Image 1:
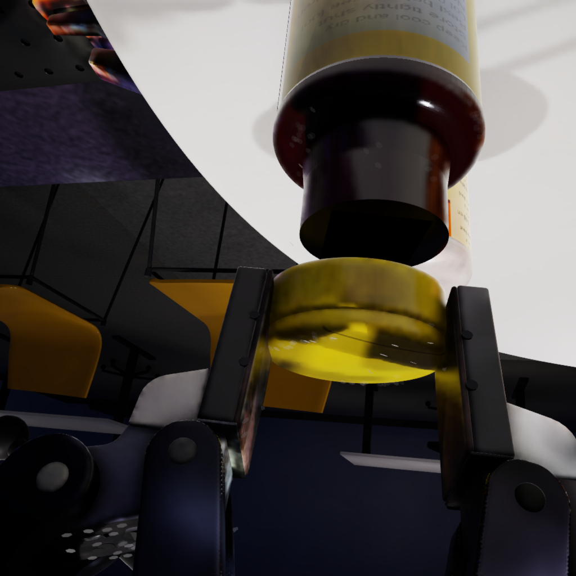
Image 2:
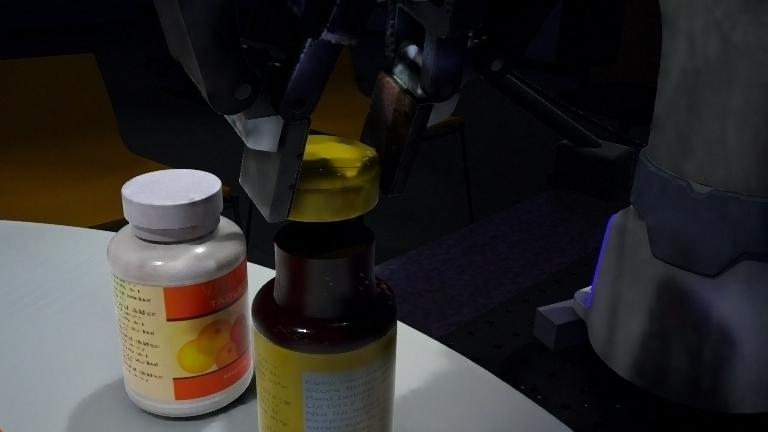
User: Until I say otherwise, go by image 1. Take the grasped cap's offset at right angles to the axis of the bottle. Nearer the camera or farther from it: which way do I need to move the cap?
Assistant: Nearer the camera.
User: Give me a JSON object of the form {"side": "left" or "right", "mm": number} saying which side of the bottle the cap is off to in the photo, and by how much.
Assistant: {"side": "left", "mm": 3.3}
